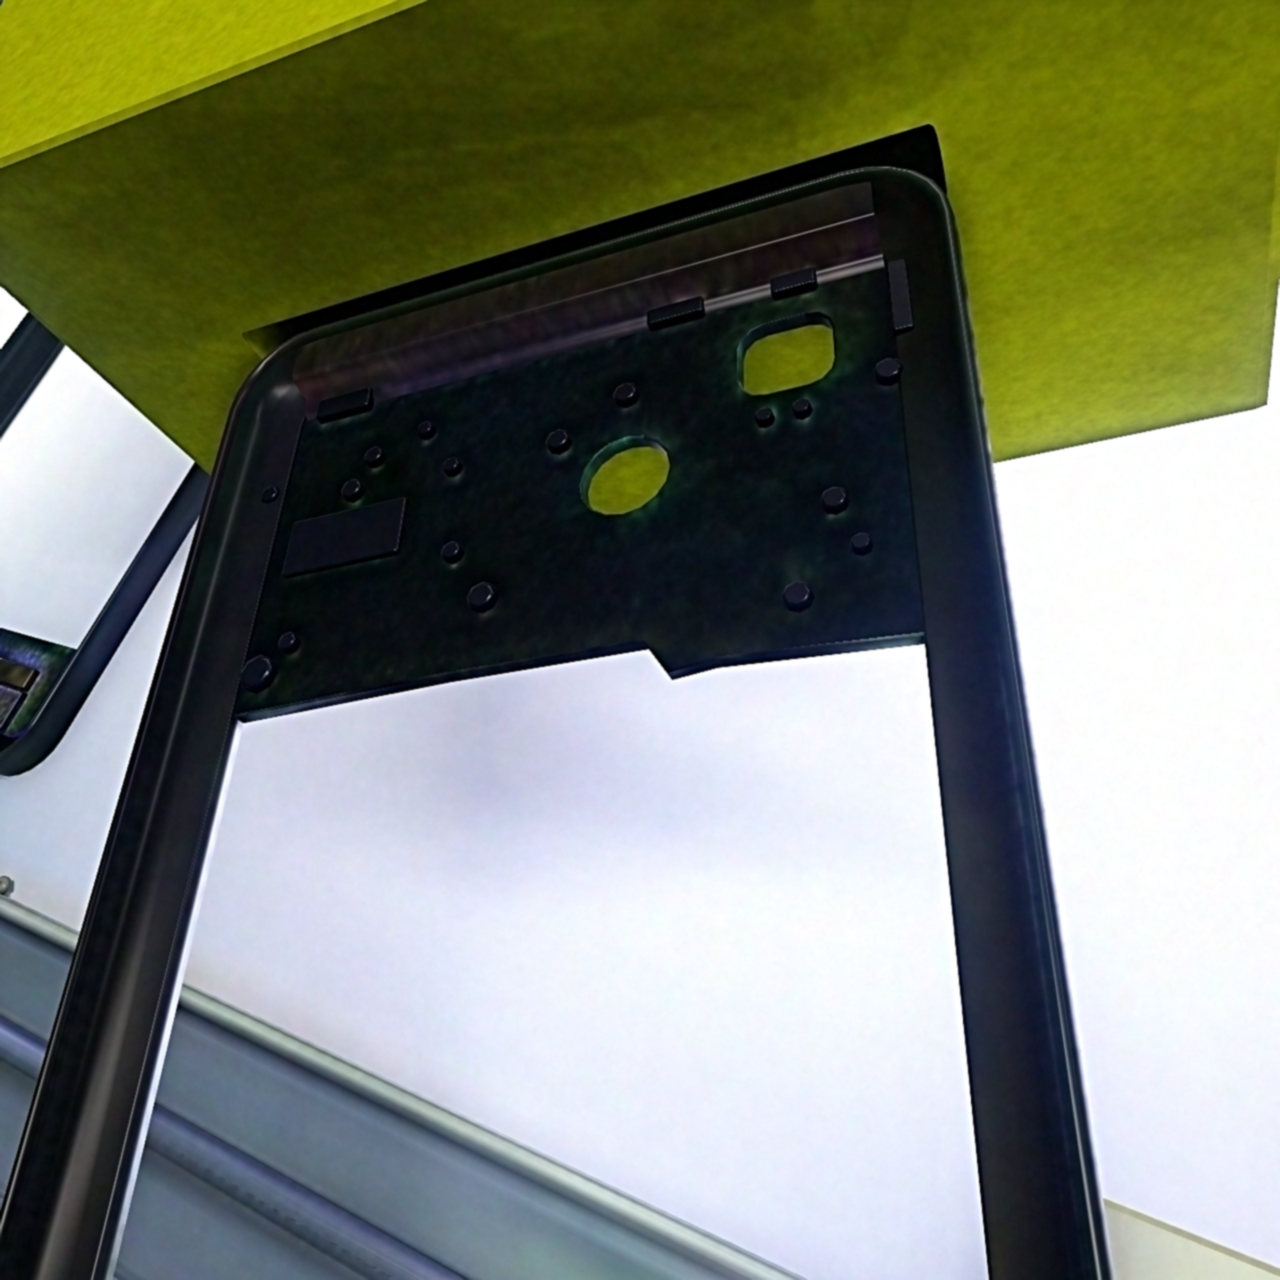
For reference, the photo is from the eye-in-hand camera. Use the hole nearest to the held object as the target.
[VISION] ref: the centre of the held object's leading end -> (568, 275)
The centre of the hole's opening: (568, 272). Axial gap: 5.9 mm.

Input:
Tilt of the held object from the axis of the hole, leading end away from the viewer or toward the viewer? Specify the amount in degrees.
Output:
0 degrees
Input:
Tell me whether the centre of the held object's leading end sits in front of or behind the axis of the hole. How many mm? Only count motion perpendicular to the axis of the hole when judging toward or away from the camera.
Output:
in front, 5.0 mm
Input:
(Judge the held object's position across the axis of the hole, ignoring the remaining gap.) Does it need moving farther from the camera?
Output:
Yes.
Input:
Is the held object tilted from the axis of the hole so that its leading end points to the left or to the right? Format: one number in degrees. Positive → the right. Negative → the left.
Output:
+1
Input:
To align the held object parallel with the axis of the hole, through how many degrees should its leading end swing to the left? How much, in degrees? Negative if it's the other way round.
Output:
+1
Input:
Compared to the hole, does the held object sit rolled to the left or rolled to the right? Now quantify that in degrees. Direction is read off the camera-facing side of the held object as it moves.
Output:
0 degrees
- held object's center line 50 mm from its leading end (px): (529, 683)
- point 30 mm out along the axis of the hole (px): (551, 481)
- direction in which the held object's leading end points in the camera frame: [0.04, -0.86, 0.51]
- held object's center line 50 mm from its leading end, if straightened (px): (535, 684)
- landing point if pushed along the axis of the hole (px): (571, 237)
